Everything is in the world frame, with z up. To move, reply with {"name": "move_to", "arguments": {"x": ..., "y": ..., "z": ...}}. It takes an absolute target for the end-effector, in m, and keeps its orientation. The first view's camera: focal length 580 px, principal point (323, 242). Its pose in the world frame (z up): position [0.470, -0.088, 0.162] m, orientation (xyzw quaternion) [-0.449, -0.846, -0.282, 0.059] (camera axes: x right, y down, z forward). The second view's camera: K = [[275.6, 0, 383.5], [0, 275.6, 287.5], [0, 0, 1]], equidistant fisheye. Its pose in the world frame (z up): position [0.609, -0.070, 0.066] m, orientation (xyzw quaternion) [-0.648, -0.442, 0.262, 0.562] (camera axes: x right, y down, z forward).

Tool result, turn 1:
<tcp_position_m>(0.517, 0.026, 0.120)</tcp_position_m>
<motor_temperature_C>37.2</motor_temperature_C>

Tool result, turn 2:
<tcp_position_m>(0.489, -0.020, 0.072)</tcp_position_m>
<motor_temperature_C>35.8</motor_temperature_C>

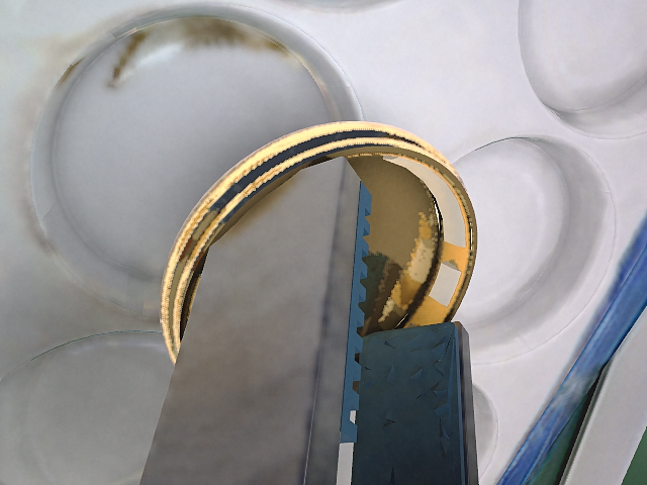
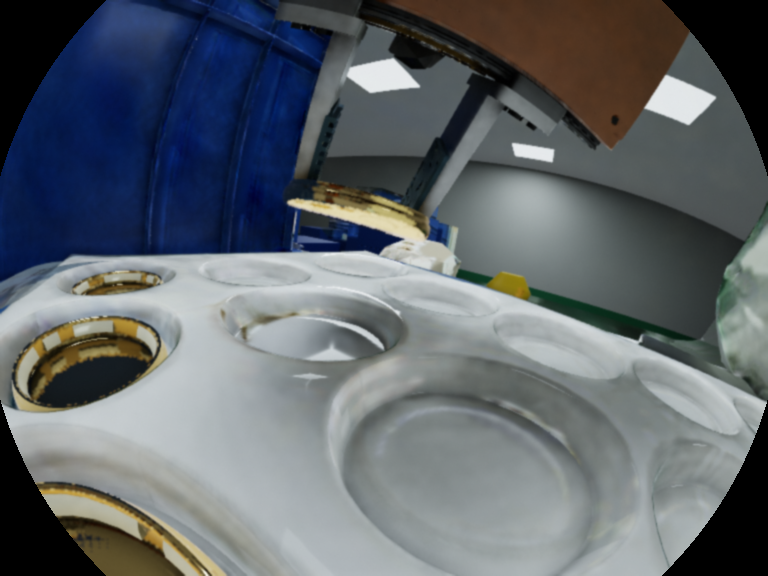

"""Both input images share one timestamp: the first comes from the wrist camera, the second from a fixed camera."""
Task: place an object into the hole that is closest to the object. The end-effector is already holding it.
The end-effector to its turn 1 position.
{"name": "move_to", "arguments": {"x": 0.517, "y": 0.026, "z": 0.120}}

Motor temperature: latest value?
35.8 C

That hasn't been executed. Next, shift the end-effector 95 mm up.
{"name": "move_to", "arguments": {"x": 0.489, "y": -0.020, "z": 0.167}}
